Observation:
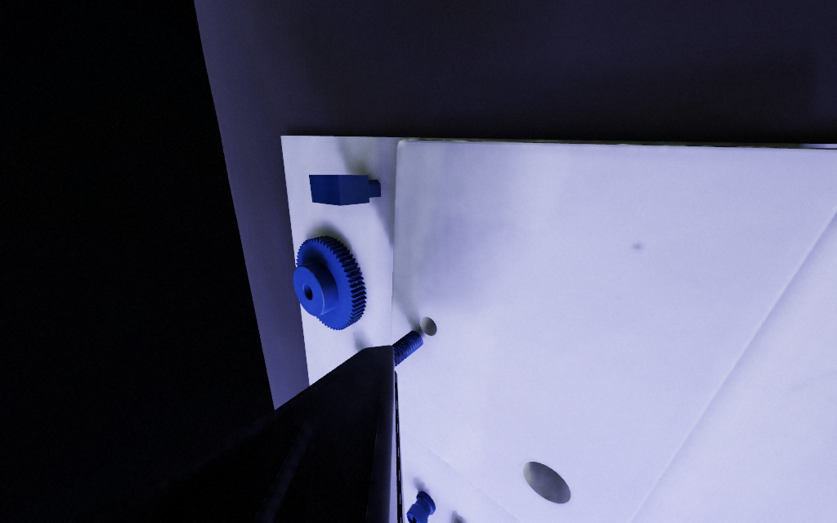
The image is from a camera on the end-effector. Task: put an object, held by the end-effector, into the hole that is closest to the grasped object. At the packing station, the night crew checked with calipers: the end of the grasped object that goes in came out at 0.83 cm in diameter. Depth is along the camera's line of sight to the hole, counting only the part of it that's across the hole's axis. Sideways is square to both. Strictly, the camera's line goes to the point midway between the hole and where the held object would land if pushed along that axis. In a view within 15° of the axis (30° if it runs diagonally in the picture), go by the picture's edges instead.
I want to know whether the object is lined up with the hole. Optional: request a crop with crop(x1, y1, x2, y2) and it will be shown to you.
crop(370, 280, 470, 380)
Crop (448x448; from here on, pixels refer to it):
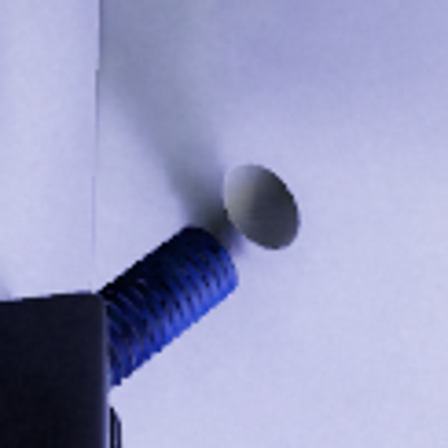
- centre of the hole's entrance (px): (259, 206)
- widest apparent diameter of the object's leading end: 82 px
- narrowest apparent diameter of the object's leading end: 40 px
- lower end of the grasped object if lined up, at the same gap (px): (244, 219)
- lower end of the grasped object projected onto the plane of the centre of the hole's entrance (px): (224, 246)
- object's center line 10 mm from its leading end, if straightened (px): (145, 310)

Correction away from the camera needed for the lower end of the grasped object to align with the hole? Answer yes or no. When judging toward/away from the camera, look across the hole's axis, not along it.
no

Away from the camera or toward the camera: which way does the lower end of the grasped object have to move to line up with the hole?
toward

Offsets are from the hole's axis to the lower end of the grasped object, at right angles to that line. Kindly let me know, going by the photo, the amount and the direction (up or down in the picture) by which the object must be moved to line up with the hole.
Up, 0.8 mm

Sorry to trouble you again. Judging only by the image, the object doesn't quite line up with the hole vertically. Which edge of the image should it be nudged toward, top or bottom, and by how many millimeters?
Top, 0.8 mm

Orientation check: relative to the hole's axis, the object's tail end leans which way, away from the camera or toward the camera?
away

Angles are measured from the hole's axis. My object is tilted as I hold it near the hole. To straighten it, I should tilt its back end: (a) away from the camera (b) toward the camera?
b
